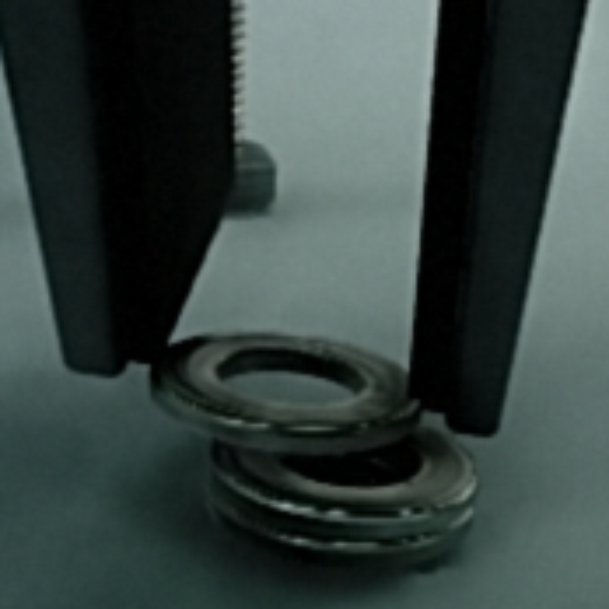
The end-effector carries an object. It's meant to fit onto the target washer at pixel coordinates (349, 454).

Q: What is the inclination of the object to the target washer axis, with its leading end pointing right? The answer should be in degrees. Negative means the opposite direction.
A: 0
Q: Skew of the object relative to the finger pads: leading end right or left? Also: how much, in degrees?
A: Hard to tell from this view: somewhere between 12° left and 18° right. I'd look again from closer, or from another side.
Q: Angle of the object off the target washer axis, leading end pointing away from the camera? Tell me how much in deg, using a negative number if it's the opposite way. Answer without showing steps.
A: 0
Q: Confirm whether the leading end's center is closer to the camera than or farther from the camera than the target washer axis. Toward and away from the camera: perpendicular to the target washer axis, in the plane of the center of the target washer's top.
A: farther
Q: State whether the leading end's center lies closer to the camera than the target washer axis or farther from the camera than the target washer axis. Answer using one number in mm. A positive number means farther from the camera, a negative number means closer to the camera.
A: 4.5
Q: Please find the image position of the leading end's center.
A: [290, 399]
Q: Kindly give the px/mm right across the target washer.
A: 13.8
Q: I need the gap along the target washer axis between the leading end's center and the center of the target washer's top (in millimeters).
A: 2.1
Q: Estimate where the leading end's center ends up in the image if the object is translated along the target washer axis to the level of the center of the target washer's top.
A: [289, 424]
